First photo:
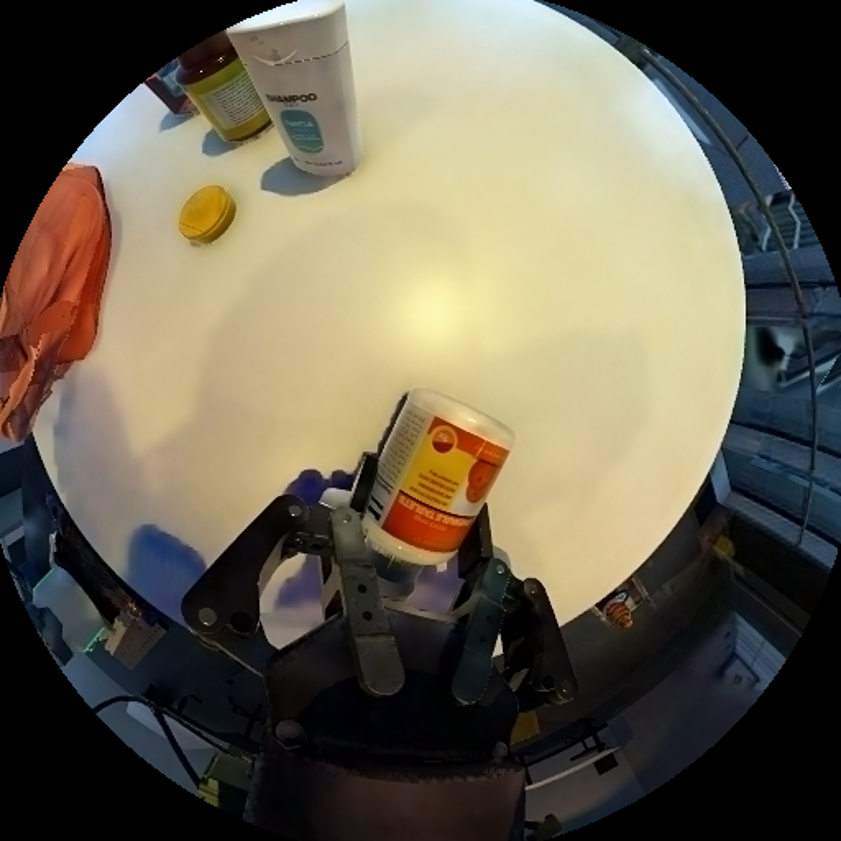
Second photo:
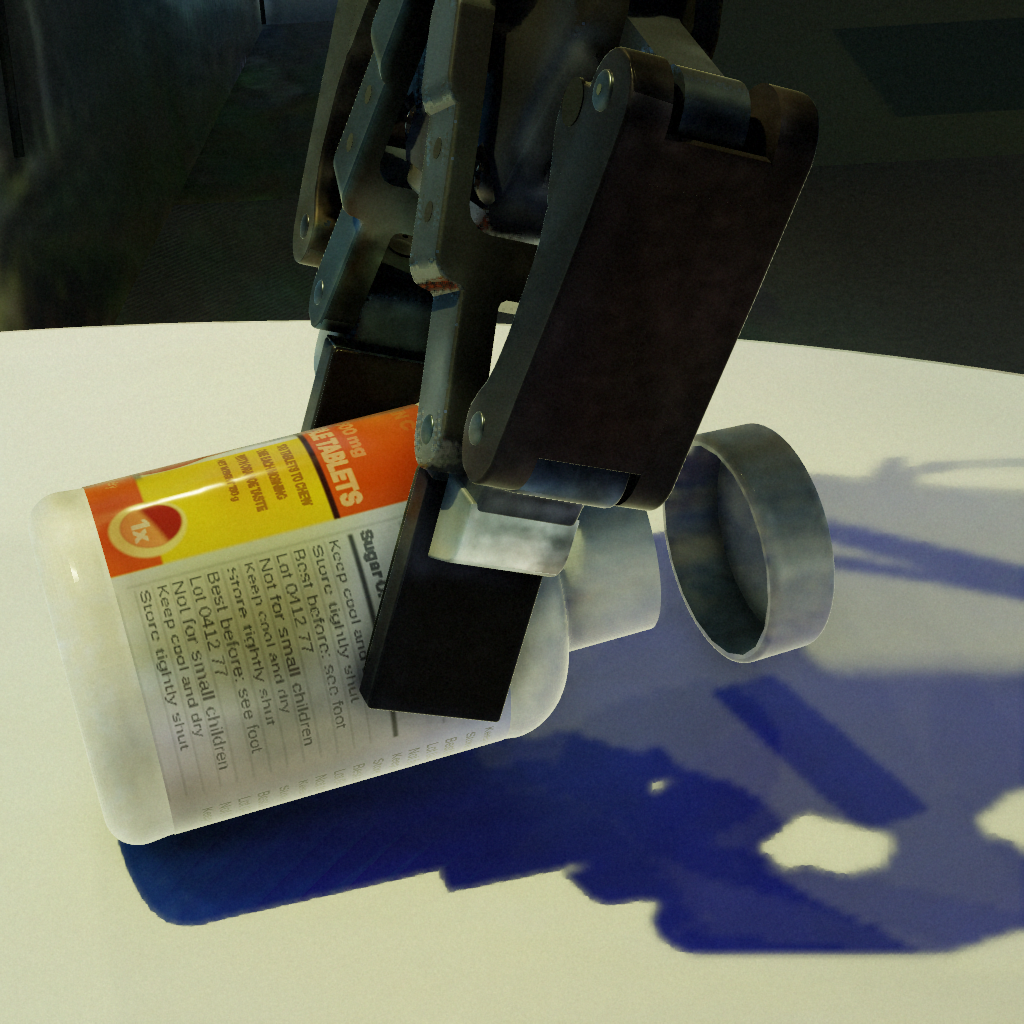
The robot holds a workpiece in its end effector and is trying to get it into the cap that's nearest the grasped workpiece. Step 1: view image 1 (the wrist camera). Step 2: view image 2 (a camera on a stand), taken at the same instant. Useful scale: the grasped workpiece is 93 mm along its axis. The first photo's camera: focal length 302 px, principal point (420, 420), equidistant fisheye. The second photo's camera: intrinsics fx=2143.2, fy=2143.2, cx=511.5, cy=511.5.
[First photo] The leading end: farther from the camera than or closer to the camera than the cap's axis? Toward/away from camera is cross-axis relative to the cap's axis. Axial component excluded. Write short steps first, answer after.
The first photo: leading end at (389, 562), cap at (383, 575)
The second photo: leading end at (621, 527), cap at (714, 550)
Let g be the gap along the axis, d the offset away from the first photo's camera, and s the offset to the right in the first photo
s ≈ 0.1 mm
In the first photo it looks 8.0 mm out along the axis: 0.78 g + 0.63 d = 8.0
In the second photo it looks -7.4 mm across the axis (down is positive): 0.76 d - 0.65 s = -7.4
Solving: g = 18.1 mm, d = -9.7 mm
=> Closer
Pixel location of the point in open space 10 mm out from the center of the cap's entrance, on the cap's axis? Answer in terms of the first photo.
(388, 564)
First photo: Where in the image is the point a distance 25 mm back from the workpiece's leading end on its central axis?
(408, 526)
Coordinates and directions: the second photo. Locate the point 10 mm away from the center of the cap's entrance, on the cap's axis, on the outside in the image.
(662, 563)
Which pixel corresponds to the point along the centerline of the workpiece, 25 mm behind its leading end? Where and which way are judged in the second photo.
(478, 566)
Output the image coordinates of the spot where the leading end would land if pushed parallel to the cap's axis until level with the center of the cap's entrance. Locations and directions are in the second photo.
(718, 503)
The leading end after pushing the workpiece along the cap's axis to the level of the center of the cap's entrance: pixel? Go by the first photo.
(380, 585)
